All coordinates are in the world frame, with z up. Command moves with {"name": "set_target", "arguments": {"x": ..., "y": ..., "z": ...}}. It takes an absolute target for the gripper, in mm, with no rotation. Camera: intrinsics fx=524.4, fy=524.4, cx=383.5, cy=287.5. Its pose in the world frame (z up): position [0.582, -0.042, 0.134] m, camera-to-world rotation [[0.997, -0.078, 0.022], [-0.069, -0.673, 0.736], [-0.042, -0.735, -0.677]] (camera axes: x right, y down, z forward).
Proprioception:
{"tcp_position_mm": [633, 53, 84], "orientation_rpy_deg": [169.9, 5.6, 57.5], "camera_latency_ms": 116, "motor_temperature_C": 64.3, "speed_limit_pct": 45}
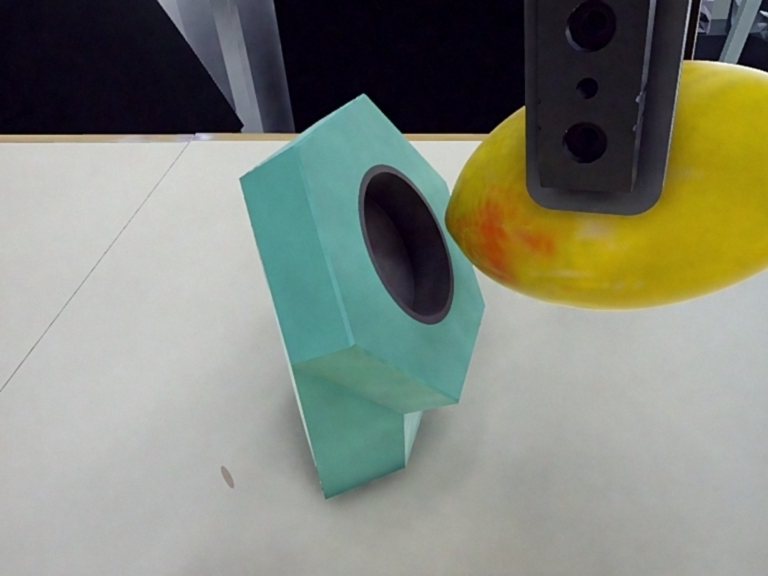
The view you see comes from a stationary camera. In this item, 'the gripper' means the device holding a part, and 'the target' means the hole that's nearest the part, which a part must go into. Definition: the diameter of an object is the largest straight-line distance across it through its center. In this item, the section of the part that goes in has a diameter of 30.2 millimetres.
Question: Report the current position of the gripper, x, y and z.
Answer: [633, 53, 84]
